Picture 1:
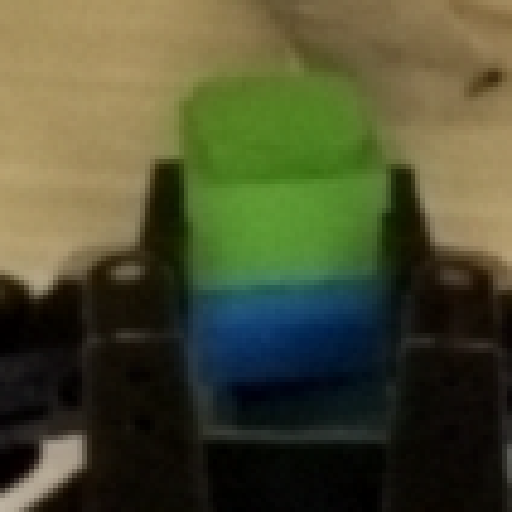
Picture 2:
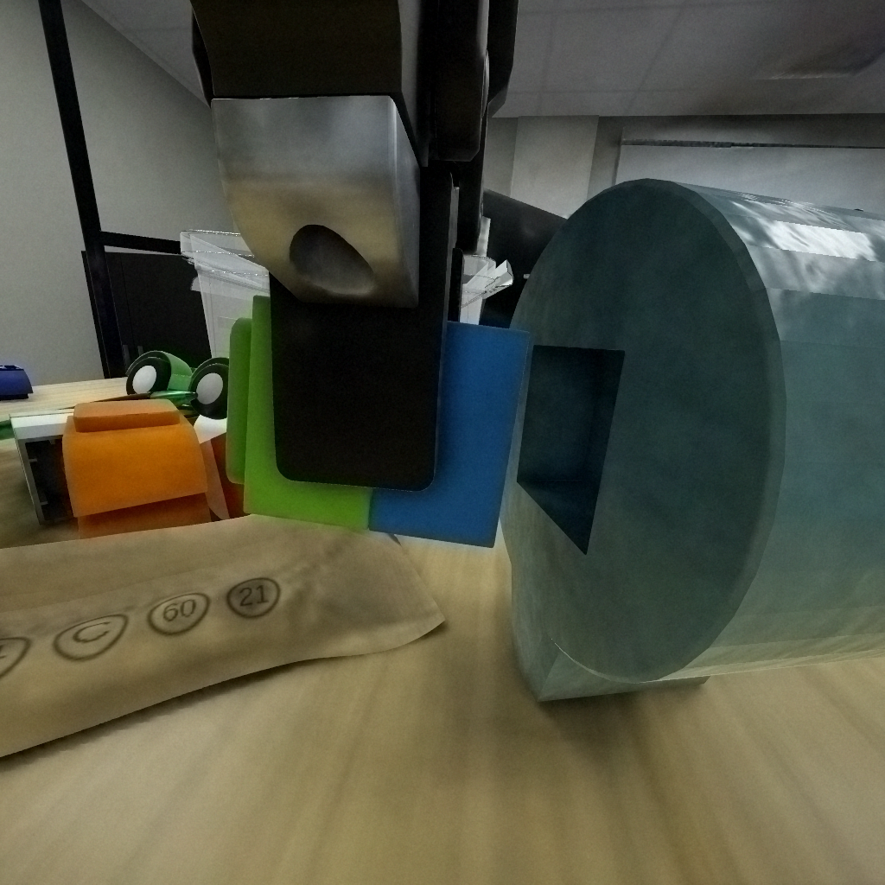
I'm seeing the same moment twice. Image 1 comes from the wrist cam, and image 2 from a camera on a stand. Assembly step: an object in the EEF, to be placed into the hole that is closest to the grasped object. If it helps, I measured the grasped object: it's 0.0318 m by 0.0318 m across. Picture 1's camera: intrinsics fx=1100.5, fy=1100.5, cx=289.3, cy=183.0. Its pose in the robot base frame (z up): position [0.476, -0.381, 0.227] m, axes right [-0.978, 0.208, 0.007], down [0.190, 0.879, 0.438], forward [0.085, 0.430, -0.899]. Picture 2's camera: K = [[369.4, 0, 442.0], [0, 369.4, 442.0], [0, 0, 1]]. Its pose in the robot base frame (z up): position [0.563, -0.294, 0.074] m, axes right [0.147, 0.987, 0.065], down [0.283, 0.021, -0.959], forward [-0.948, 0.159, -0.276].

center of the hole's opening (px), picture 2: (555, 434)

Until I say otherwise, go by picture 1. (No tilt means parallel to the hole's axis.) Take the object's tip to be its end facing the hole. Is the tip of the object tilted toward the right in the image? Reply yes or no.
no

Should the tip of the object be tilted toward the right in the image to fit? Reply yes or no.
yes
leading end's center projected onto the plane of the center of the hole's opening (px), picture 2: (557, 432)
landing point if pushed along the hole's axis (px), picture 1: (294, 373)

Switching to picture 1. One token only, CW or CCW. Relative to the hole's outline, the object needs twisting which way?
CW

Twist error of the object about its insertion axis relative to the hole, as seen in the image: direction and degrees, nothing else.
counterclockwise 6°
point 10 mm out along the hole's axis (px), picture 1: (285, 327)
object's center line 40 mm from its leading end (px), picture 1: (277, 125)

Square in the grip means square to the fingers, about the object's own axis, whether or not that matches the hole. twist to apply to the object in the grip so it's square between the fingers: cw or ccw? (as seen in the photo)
cw

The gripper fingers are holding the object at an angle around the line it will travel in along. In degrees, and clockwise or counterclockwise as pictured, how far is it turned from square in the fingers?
7 degrees, counterclockwise
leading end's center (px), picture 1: (280, 322)
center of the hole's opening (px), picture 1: (296, 371)

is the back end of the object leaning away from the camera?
no
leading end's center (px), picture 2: (498, 431)
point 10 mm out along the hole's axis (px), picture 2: (505, 432)
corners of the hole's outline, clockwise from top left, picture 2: (533, 344), (625, 350), (586, 556), (516, 481)
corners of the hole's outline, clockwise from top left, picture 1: (216, 339), (374, 307), (391, 409), (208, 444)
